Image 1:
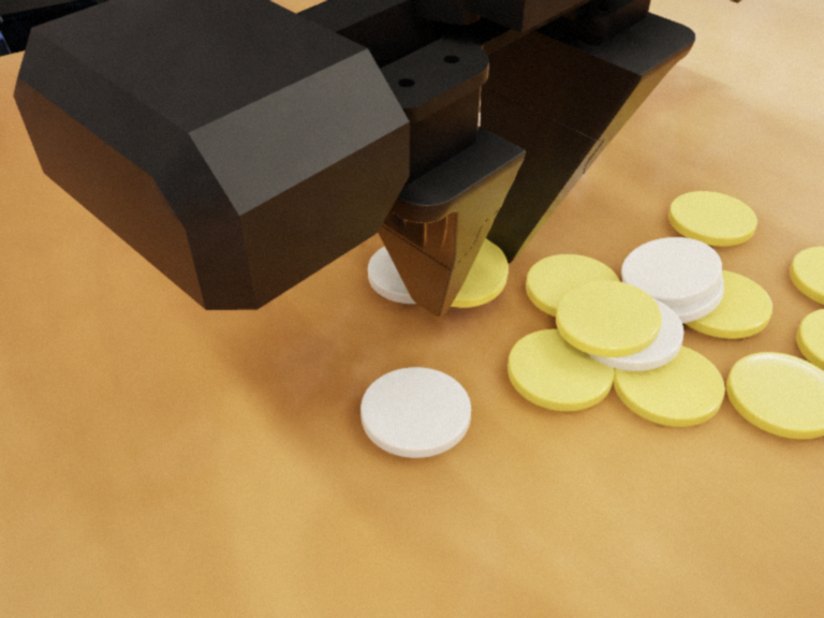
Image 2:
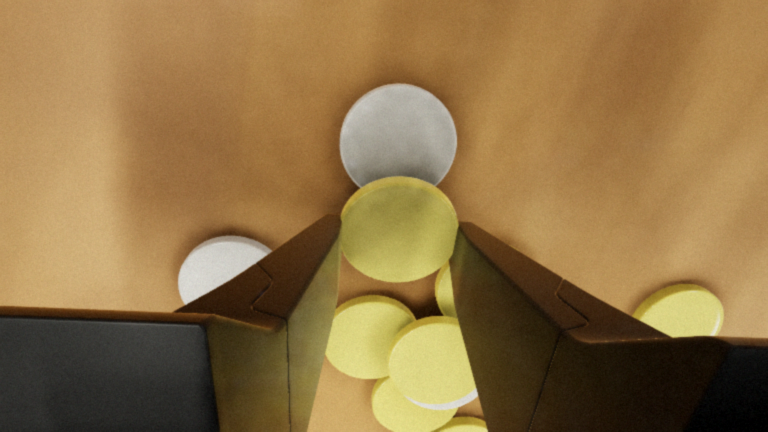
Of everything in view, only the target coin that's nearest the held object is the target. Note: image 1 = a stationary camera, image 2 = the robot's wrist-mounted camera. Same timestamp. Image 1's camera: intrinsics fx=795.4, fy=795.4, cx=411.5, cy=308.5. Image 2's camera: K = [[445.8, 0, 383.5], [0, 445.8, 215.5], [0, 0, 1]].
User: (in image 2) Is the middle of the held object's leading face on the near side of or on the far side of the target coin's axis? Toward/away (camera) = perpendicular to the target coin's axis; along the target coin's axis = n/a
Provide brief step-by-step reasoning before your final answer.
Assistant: Image 2: leading end at (398, 228), target coin at (398, 146)
Image 1: leading end at (458, 271), target coin at (413, 266)
Let g be the gap along the axis, d the offset away from image 2's camera, and s the offset to the right in image 2
s ≈ -6.1 mm
In image 2 it looks 17.8 mm out along the axis: 0.28 g + 0.96 d + 0.1 s = 17.8
In image 1 it looks -1.7 mm out along the axis: 0.79 g - 0.24 d + 0.57 s = -1.7
Solving: g = 7.4 mm, d = 17.0 mm
Answer: Far side
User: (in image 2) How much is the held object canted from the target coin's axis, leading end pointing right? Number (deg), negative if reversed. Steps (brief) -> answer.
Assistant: Leading end at (398, 228)
10 mm back along its center line: (399, 253)
If it were straight, that would be at (402, 247)
The difference has a component of 4.9 px left
At about 4.51 px/mm, that's 4.9 / 4.51 = 1.1 mm
Its tail end leans asin(1.1 / 10) = 6° that way, so its leading end points right
Answer: +6
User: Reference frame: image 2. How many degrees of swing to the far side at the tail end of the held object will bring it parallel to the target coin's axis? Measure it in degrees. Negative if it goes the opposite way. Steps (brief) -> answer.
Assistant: Leading end at (398, 228)
10 mm back along its center line: (399, 253)
If it were straight, that would be at (402, 247)
The difference has a component of 4.7 px to the far side
At about 3.97 px/mm, that's 4.7 / 3.97 = 1.2 mm
Its tail end leans asin(1.2 / 10) = 7° that way, so its leading end points to the near side
Answer: -7
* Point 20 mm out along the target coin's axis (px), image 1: (413, 212)
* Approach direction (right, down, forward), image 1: [0.00, 0.75, 0.66]
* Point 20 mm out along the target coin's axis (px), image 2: (409, 172)
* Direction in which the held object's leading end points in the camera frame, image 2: [-0.01, -0.53, 0.85]
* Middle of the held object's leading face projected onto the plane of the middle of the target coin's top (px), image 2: (394, 215)
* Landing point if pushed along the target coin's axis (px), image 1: (457, 291)
